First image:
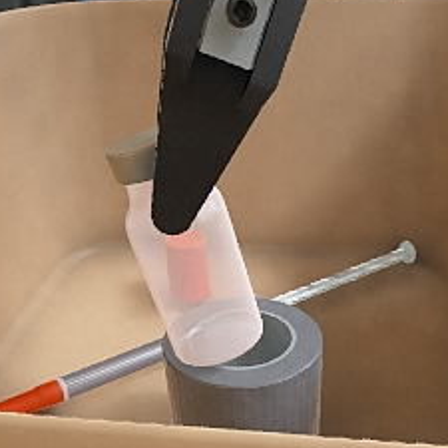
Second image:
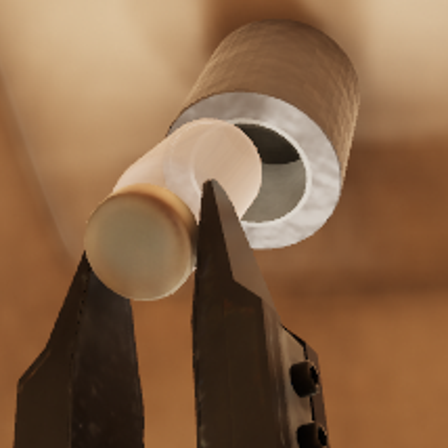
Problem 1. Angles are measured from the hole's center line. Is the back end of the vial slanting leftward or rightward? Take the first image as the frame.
It slants leftward.
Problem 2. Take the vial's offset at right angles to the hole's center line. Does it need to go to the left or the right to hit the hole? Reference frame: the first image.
right
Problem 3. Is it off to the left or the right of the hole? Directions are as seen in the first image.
left
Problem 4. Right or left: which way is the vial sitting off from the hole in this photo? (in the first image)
left
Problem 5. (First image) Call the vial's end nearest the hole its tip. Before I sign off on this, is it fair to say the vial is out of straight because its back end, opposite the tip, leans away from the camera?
Yes
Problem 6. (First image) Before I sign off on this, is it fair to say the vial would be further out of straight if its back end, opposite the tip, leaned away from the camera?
Yes
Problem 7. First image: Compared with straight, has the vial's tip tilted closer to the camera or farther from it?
Closer to the camera.
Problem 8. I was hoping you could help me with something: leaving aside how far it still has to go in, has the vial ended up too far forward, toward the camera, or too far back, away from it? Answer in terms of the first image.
forward
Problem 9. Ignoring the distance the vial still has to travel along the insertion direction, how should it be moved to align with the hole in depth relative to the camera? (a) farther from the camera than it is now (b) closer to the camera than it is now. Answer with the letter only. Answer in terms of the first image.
a
